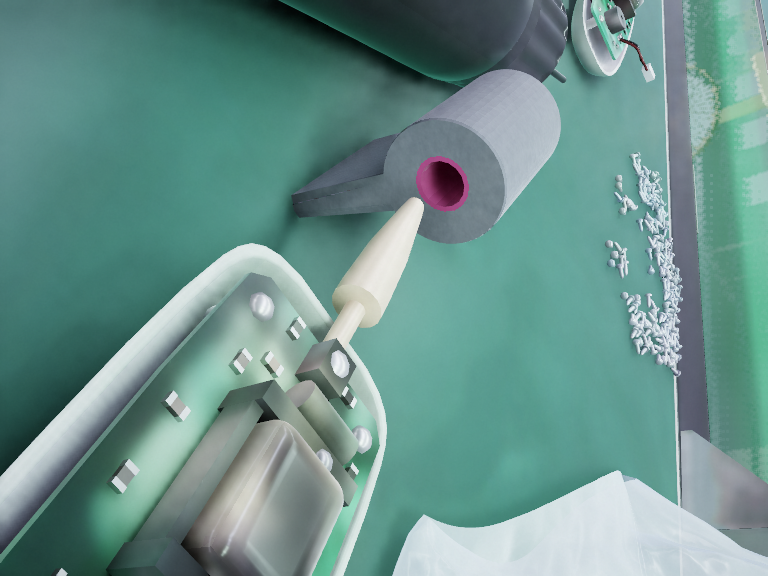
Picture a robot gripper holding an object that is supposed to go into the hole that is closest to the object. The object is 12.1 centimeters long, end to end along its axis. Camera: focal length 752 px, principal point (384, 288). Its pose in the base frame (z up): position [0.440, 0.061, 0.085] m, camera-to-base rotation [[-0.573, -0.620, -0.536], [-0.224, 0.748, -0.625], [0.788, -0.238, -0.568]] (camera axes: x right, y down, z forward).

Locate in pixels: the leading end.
(415, 205)
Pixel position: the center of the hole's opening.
(442, 184)
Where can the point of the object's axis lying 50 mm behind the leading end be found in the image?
(264, 465)
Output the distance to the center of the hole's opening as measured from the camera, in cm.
11.9 cm
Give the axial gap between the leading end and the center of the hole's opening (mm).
9.5 mm
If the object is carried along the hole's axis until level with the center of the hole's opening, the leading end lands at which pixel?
(439, 183)
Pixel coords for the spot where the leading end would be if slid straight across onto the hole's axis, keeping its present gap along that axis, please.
(418, 206)
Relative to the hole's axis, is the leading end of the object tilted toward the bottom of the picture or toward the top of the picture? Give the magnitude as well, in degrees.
up, 8°
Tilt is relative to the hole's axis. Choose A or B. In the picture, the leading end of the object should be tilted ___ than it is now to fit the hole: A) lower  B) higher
A
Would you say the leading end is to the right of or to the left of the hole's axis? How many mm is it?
left, 0.4 mm
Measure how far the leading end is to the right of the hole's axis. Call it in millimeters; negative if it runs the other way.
-0.4
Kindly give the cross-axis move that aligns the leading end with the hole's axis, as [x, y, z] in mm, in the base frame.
[-0.3, 0.1, 0.3]
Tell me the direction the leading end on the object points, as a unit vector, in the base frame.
[-0.22, -0.97, -0.03]
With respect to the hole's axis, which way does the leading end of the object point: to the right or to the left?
left
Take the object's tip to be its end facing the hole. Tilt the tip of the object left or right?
Right
